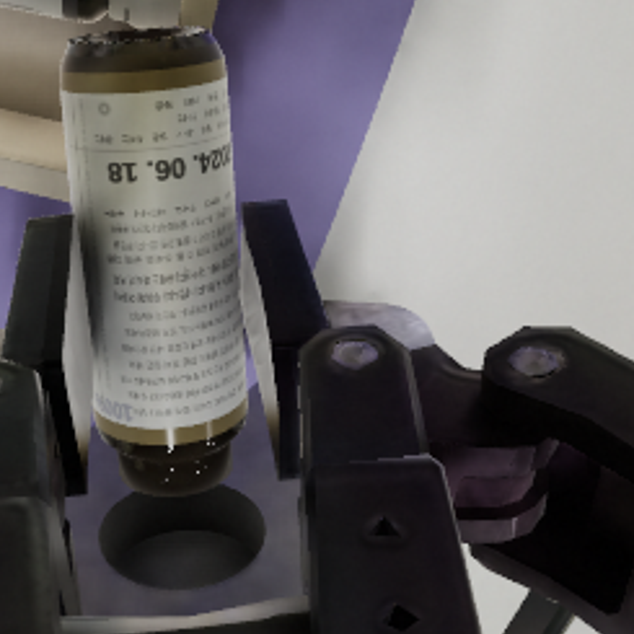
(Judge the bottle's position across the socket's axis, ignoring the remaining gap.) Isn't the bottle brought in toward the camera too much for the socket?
No
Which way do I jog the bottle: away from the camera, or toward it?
toward
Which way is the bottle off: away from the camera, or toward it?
away
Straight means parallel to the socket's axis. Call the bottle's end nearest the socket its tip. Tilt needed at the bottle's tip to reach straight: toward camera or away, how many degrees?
Away, 10°
